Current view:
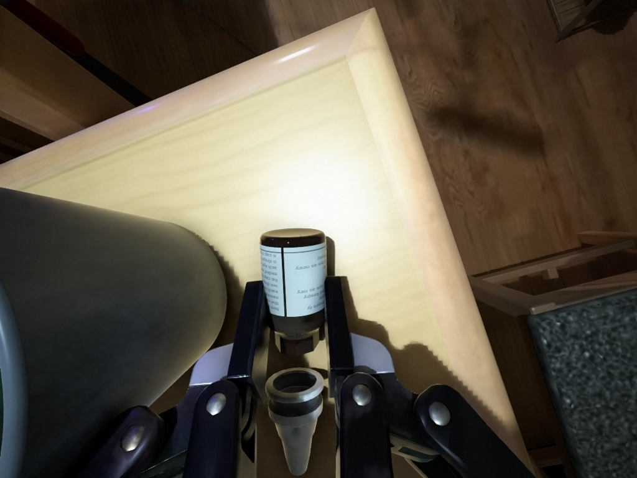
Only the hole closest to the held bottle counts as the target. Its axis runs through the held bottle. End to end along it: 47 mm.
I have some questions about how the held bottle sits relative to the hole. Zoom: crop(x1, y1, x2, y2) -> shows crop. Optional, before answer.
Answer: crop(110, 208, 380, 478)
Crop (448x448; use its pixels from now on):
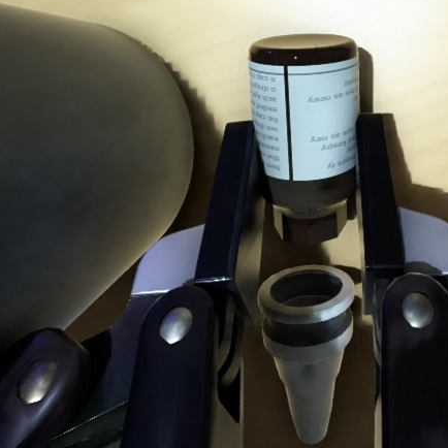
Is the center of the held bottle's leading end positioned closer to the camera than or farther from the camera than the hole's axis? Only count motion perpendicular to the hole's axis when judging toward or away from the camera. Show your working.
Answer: Leading end at (310, 224), hole at (306, 286)
Gap along the axis ≈ 17.0 mm
Pushed straight in, it lands at (313, 291)
Its miss has a component of 5.5 px closer to the camera
Scale that way ≈ 2.02 px/mm
Offset = 5.5 / 2.02 = 2.7 mm
Final answer: closer
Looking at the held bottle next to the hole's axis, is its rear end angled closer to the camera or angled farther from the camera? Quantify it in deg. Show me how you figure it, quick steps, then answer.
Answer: If it were straight, the held bottle would be seen about 70° from end-on
It's seen about 59° from end-on
Its rear end leans 70 - 59 = 11° closer to the camera, so its leading end points farther from the camera
Final answer: closer, 11°
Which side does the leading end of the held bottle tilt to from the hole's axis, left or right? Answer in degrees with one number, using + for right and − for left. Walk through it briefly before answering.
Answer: Leading end at (310, 224)
30 mm back along its center line: (305, 110)
If it were straight, that would be at (305, 105)
The difference has a component of 0.4 px left
At about 4.05 px/mm, that's 0.4 / 4.05 = 0.1 mm
Its rear end leans asin(0.1 / 30) = 0° that way
Final answer: 0
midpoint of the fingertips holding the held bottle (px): (308, 139)
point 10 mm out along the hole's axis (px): (304, 248)
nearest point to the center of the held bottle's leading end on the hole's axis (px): (303, 220)
